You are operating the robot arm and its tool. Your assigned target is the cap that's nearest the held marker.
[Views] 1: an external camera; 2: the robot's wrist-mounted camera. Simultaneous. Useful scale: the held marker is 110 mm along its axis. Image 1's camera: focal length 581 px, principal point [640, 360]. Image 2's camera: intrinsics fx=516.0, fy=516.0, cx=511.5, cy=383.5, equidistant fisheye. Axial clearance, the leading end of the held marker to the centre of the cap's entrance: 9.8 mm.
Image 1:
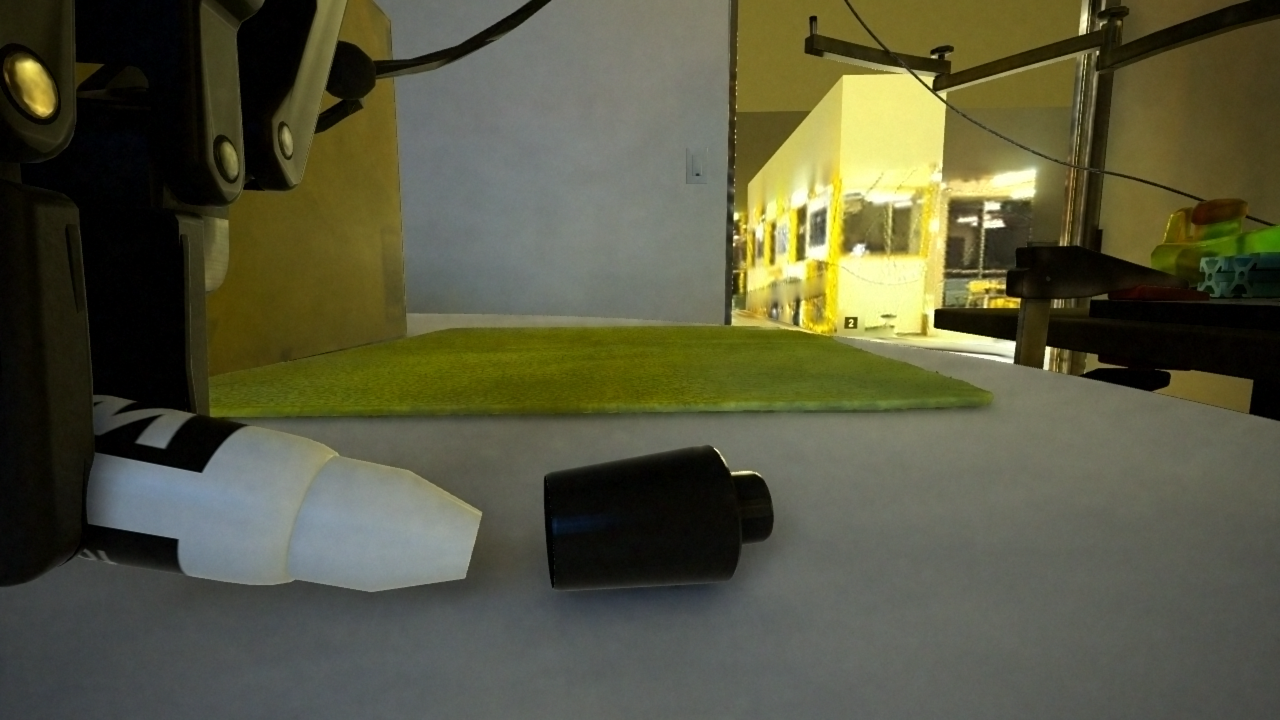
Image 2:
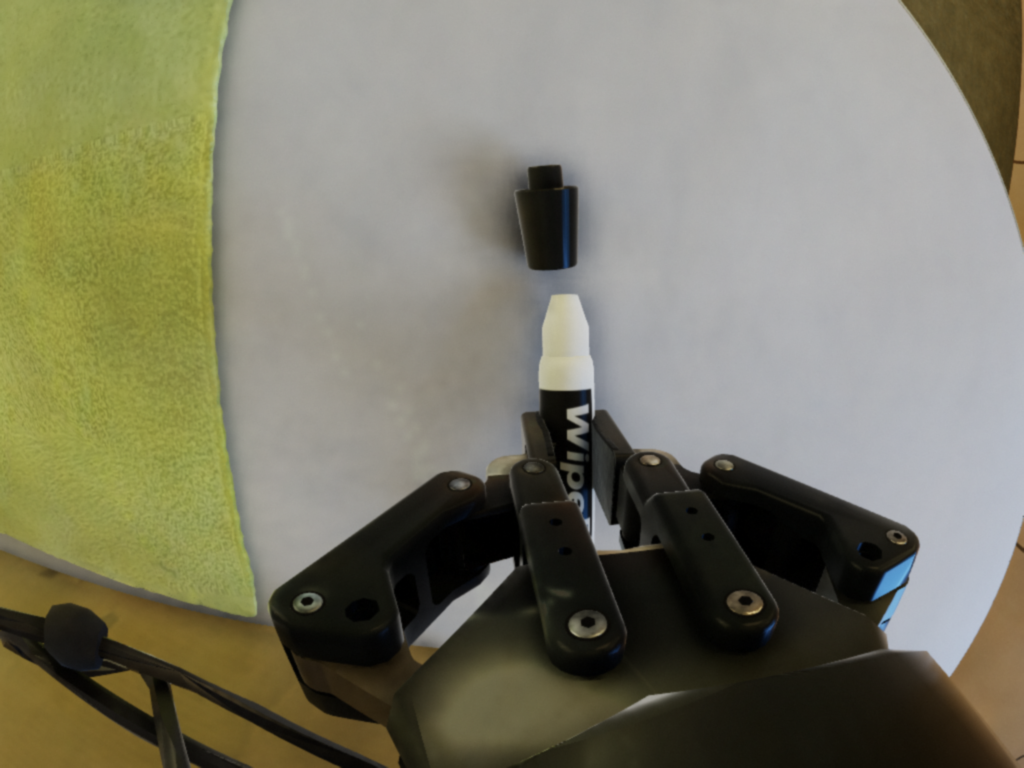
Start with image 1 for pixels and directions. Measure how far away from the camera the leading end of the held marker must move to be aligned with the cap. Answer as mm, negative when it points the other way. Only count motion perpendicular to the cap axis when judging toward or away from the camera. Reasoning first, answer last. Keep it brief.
Image 1: leading end at [473, 544], cap at [551, 530]
Image 2: leading end at [564, 295], cap at [552, 264]
Let g be the gap along the axis, d the offset away from image 1's camera, and s the offset downward in image 1
s ≈ 0.6 mm
In image 1 it looks 9.6 mm out along the axis: 1.0 g + 0.07 d = 9.6
In image 2 it looks 3.0 mm across the axis (right is positive): -0.96 d + 0.28 s = 3.0
Solving: g = 9.8 mm, d = -2.9 mm
Answer: 2.9
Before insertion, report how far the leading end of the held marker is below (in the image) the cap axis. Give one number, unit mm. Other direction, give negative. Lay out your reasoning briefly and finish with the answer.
Leading end at [473, 544], cap at [551, 530]
Gap along the axis ≈ 9.8 mm
Pushed straight in, it lands at [552, 535]
Its miss has a component of 4.9 px down in the image
Scale that way ≈ 7.91 px/mm
Offset = 4.9 / 7.91 = 0.6 mm
Answer: 0.6
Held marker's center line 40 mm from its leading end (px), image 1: [117, 477]
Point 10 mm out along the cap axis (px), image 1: [473, 539]
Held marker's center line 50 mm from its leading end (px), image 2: [566, 454]
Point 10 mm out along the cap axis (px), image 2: [555, 296]
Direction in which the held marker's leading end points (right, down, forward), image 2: [-0.02, -0.99, -0.11]
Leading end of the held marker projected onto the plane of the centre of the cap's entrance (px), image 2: [562, 264]
